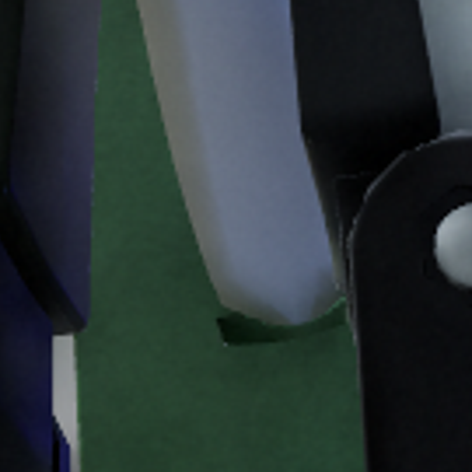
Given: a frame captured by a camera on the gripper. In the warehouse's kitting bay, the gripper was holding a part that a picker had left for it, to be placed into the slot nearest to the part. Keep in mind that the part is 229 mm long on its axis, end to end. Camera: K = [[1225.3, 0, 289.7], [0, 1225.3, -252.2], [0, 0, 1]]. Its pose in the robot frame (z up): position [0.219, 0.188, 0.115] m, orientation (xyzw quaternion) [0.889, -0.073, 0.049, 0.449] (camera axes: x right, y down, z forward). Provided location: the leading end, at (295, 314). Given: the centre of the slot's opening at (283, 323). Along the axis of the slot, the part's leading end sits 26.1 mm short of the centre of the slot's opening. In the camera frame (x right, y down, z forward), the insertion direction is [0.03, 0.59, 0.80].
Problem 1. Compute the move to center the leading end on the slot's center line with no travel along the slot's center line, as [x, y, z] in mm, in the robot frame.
[-1.8, 0.1, -4.5]

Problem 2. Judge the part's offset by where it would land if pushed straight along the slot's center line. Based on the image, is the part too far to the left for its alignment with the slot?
No

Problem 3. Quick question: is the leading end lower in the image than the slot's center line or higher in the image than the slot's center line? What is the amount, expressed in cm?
Lower, 0.4 cm

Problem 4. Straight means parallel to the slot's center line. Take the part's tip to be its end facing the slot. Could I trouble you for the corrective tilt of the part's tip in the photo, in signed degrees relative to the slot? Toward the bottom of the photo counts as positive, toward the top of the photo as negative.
-16°

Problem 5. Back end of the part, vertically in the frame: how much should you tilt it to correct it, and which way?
16°, down

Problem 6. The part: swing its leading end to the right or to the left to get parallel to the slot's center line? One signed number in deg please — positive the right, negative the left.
-5

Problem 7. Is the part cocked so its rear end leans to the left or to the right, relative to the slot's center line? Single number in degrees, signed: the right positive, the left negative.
-5

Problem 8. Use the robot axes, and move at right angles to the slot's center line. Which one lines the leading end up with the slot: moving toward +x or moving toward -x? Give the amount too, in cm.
-x, 0.2 cm

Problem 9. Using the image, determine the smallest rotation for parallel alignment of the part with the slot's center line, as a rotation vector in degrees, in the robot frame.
[17, -1, -2]

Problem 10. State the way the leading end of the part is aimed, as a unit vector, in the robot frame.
[-0.01, -0.96, 0.29]

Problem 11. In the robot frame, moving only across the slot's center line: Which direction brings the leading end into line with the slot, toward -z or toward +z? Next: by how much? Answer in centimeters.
-z, 0.5 cm
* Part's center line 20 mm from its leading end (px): (273, 217)
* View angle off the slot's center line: 12°
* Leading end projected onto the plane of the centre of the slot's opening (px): (301, 357)
